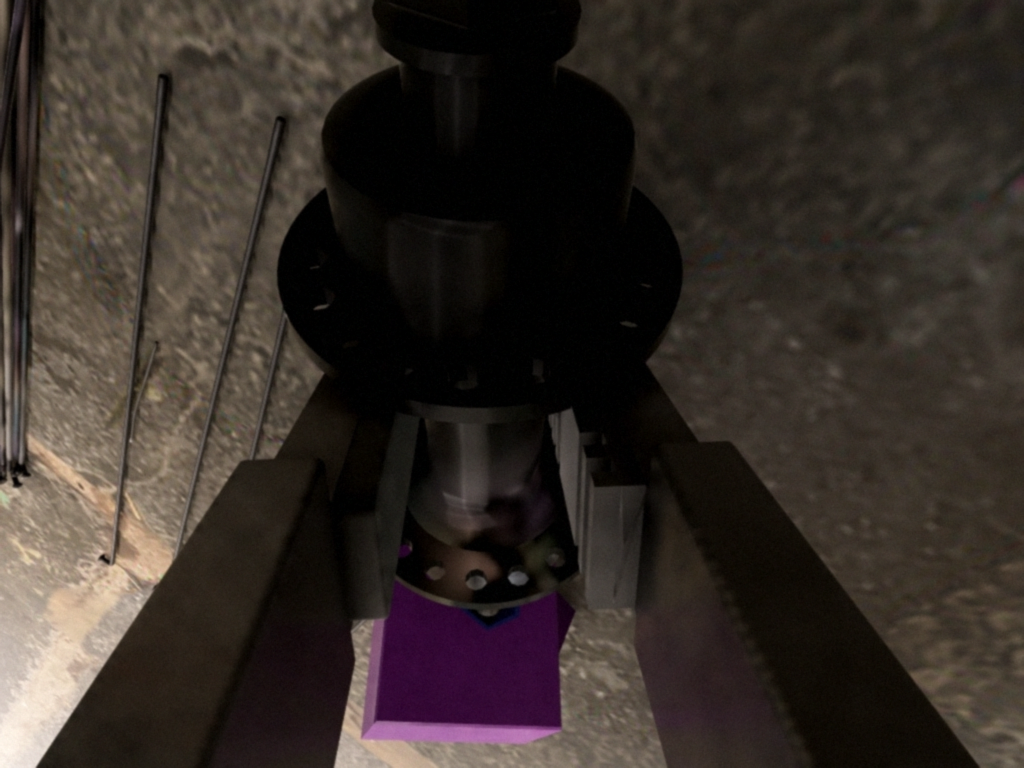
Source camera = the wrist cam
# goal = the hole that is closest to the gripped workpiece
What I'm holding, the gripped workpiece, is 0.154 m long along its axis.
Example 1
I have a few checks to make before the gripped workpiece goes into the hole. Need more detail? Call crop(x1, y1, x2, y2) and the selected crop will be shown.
crop(460, 450, 690, 680)
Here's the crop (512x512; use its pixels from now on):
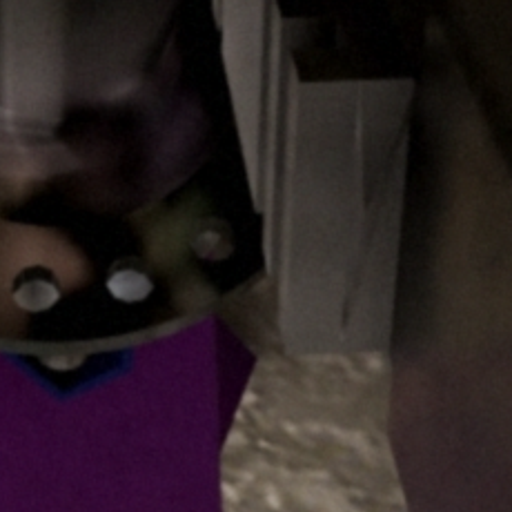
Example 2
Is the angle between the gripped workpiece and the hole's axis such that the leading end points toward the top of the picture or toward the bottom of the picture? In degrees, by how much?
5.0° down
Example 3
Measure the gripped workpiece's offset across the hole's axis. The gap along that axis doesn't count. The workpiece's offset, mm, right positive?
-2.8 mm
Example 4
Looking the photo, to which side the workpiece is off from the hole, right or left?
Left
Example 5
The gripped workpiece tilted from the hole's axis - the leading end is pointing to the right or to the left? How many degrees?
14.8° right
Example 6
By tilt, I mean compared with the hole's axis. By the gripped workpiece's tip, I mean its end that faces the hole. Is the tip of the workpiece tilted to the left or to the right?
The tip is tilted to the right.
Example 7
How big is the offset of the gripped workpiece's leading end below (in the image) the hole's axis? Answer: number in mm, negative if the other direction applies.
4.4
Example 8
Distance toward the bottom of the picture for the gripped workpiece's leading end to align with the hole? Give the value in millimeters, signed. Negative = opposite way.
-4.4
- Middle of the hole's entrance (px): (68, 320)
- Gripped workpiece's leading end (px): (63, 336)
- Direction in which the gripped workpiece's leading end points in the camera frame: [-0.02, 0.63, 0.78]
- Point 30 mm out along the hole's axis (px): (149, 227)
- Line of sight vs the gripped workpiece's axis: 20.8°
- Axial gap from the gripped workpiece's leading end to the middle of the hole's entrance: 9.2 mm
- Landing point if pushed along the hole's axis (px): (42, 359)
